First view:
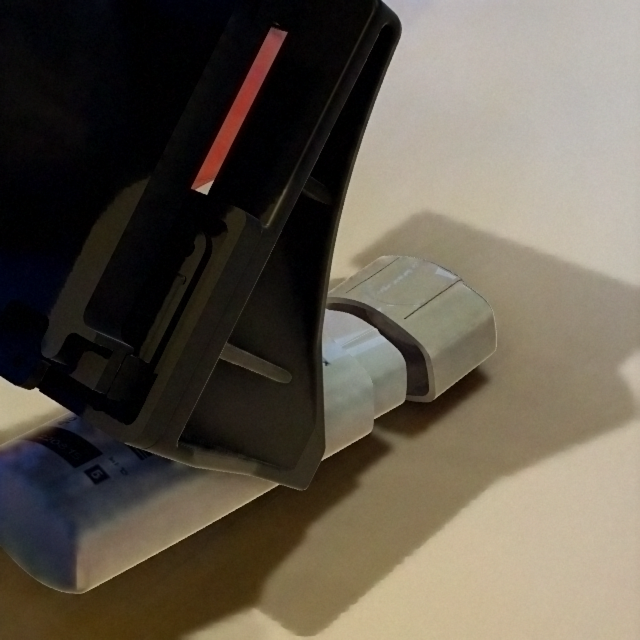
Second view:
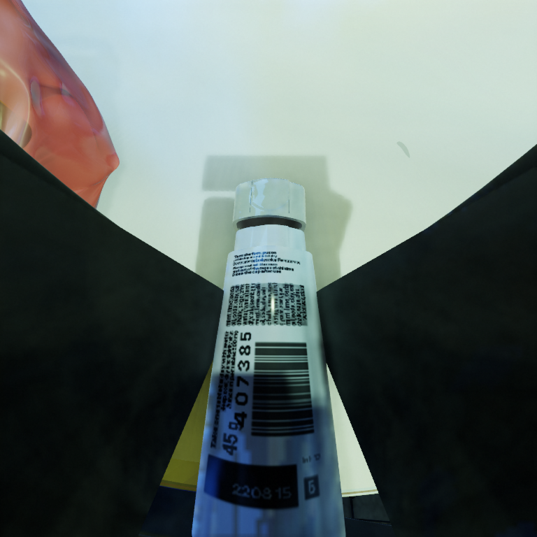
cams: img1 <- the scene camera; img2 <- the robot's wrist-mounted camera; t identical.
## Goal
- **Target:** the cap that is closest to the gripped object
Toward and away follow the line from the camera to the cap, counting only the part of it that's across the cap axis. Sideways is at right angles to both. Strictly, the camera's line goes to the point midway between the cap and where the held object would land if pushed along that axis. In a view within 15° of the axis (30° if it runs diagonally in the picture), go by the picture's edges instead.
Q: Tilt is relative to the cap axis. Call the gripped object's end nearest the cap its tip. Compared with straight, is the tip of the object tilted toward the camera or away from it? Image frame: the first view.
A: The tip is tilted 8° away from the camera.

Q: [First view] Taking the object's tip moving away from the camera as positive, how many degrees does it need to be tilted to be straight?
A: -8°

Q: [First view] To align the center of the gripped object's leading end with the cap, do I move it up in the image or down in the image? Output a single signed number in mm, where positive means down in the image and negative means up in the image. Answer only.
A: 2.0

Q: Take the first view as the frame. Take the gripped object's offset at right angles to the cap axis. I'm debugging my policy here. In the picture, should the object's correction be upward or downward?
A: Downward

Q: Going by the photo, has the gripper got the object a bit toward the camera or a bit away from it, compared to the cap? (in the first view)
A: A bit toward the camera, 3.0 mm.

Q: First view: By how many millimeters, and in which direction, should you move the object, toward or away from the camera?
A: 3.0 mm away from the camera

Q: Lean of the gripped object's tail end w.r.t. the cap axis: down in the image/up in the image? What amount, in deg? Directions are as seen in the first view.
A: 7° up

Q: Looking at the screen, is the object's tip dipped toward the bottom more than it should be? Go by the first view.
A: Yes
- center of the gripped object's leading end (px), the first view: (352, 355)
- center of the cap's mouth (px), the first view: (374, 348)
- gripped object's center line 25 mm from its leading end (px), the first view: (286, 389)
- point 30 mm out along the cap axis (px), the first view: (297, 405)
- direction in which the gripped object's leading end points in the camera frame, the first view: [0.71, -0.34, 0.62]
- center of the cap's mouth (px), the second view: (269, 229)
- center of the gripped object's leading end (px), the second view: (270, 239)
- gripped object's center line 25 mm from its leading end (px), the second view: (270, 276)
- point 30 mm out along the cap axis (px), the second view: (268, 274)
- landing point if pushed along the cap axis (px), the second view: (270, 226)
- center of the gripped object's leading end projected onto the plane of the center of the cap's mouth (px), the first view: (374, 339)
